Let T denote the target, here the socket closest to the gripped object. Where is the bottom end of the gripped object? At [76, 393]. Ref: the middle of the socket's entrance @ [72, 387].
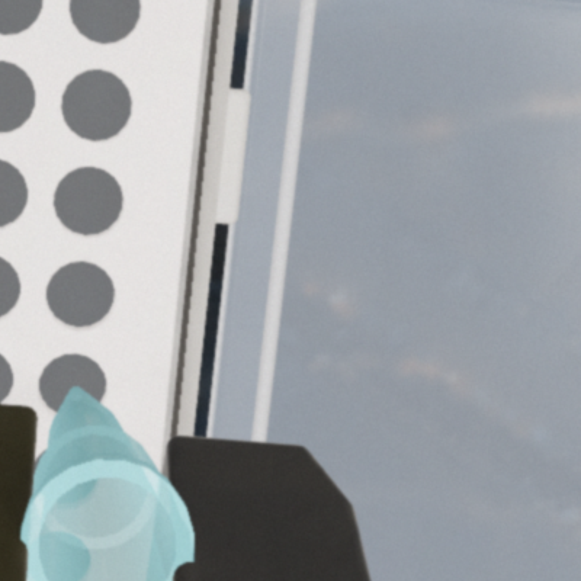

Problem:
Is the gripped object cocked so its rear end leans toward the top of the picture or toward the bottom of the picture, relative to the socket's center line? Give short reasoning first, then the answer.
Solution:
Leading end at [76, 393]
50 mm back along its center line: [94, 476]
If it were straight, that would be at [93, 573]
The difference has a component of 94.7 px toward the top of the picture
At about 13.69 px/mm, that's 94.7 / 13.69 = 6.9 mm
Its rear end leans asin(6.9 / 50) = 8° that way, so its leading end points toward the bottom of the picture
Answer: up
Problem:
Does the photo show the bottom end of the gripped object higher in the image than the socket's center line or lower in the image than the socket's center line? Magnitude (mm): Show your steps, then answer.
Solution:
Leading end at [76, 393], socket at [72, 387]
Gap along the axis ≈ 3.1 mm
Pushed straight in, it lands at [75, 386]
Its miss has a component of 0.9 px toward the top of the picture
Scale that way ≈ 8.62 px/mm
Offset = 0.9 / 8.62 = 0.1 mm
Answer: 0.1 mm higher
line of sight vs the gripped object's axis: 7 degrees
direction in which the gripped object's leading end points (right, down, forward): [-0.03, -0.04, 1.00]
